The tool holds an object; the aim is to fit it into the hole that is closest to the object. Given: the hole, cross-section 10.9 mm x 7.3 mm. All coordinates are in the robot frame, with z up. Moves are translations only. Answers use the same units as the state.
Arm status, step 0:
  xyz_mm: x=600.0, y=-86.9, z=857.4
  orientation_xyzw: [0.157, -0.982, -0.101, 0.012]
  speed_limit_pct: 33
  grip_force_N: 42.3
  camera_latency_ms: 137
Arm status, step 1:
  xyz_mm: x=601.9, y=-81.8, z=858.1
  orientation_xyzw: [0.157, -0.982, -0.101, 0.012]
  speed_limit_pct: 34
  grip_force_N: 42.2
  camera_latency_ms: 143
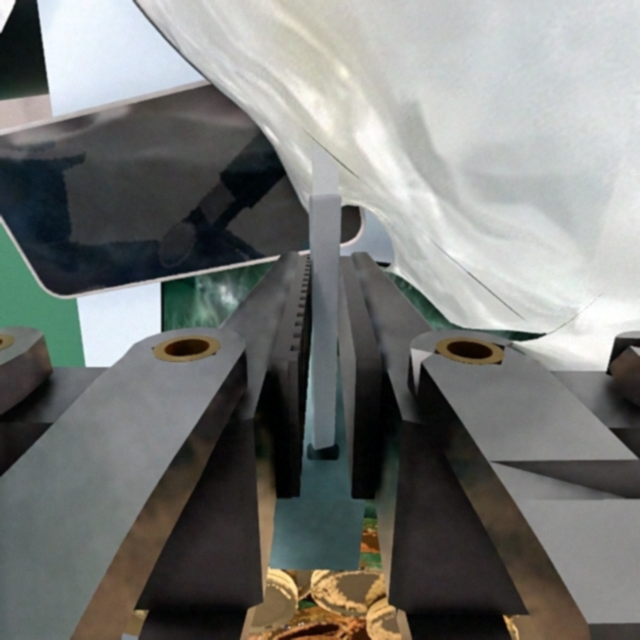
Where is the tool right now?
x=601.9, y=-81.8, z=858.1
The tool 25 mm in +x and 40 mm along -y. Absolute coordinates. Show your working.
Now at x=601.9, y=-81.8, z=858.1
Move by x=25.0, y=-40.0, z=0.0
x: 601.9 + 25.0 = 626.9
y: -81.8 - 40.0 = -121.8
z: 858.1 + 0.0 = 858.1
Answer: x=626.9, y=-121.8, z=858.1
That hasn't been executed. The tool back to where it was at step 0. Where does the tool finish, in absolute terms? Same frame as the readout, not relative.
x=600.0, y=-86.9, z=857.4
